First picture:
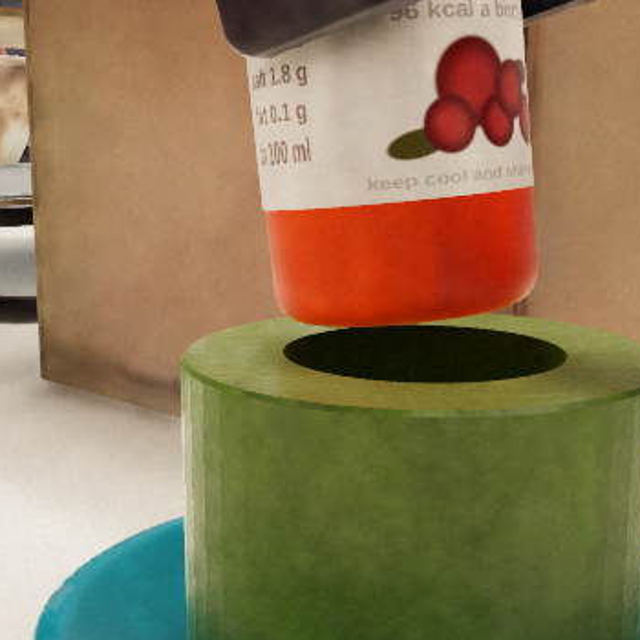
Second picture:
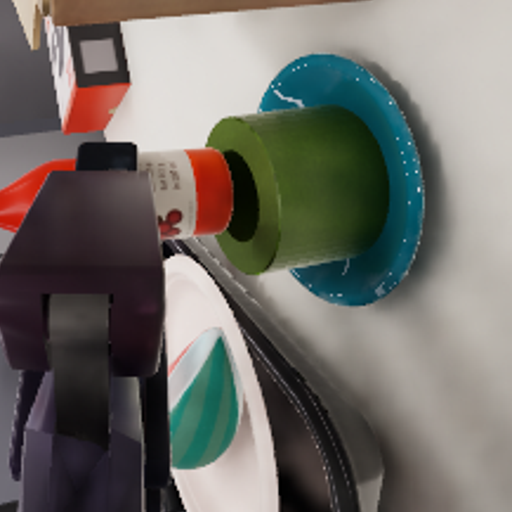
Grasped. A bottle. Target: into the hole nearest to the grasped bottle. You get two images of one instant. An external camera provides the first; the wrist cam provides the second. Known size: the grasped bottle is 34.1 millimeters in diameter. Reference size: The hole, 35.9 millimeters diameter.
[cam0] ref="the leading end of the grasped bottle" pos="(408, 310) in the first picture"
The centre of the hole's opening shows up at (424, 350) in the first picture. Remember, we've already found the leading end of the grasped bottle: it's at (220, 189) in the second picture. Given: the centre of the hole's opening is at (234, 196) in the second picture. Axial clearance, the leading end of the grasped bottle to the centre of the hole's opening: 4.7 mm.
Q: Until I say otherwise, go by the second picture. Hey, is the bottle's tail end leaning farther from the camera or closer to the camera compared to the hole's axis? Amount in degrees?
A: Farther, 5 degrees

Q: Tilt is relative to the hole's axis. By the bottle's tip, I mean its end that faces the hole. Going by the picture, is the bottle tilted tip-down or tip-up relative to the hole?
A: tip-down

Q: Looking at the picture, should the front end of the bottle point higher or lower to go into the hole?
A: higher

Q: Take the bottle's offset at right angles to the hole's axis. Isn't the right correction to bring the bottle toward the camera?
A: Yes

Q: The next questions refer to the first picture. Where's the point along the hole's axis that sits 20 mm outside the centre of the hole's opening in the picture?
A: (428, 191)

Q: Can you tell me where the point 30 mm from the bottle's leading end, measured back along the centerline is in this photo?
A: (386, 71)

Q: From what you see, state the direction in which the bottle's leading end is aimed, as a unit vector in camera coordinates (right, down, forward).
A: [0.09, 0.98, 0.18]

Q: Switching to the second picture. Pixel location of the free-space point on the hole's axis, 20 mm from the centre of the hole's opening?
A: (185, 203)

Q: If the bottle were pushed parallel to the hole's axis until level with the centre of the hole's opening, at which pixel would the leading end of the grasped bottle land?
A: (231, 188)

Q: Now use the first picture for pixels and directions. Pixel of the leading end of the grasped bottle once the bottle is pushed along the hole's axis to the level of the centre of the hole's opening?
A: (407, 345)
